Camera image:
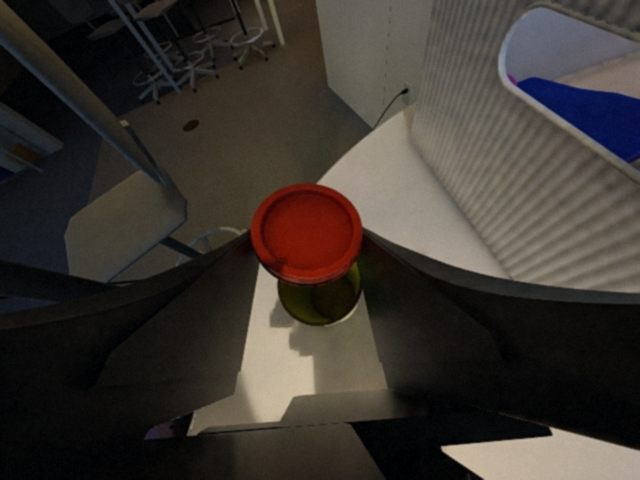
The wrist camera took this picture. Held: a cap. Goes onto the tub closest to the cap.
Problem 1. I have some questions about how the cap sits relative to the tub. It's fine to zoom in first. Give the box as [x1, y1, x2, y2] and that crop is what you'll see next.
[220, 130, 470, 380]
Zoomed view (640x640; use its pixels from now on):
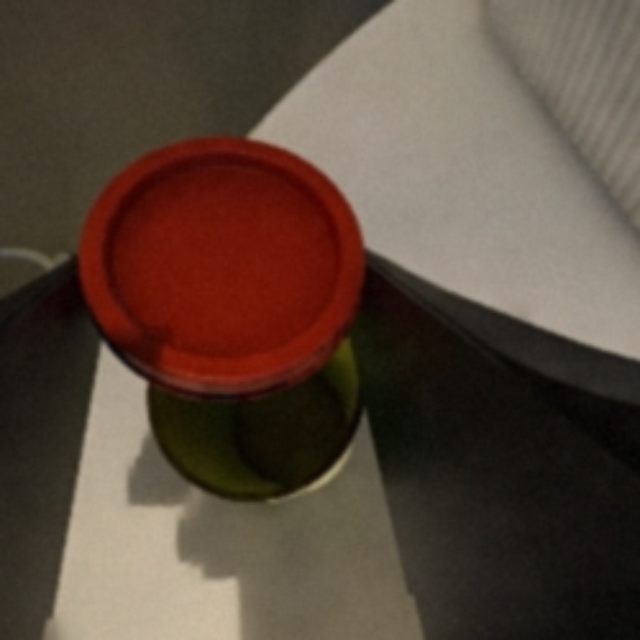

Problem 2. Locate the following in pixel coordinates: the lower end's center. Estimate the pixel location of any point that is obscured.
(225, 265)

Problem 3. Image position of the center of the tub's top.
(252, 380)

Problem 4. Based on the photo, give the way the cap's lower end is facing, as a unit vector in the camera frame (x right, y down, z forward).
[-0.05, 0.47, 0.88]

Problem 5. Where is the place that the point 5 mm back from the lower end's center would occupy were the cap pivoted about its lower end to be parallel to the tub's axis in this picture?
(218, 254)

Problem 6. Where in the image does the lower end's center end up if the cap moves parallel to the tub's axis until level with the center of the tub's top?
(249, 310)

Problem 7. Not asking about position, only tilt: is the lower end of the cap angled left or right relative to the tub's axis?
Left

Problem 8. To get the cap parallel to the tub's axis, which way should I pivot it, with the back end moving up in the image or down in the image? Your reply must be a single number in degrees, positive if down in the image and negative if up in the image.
1

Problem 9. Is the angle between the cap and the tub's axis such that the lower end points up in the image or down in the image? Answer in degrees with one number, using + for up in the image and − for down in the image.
-1

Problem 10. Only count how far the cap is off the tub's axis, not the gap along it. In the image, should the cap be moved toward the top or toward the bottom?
Bottom

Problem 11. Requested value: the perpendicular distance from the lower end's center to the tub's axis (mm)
18.2 mm
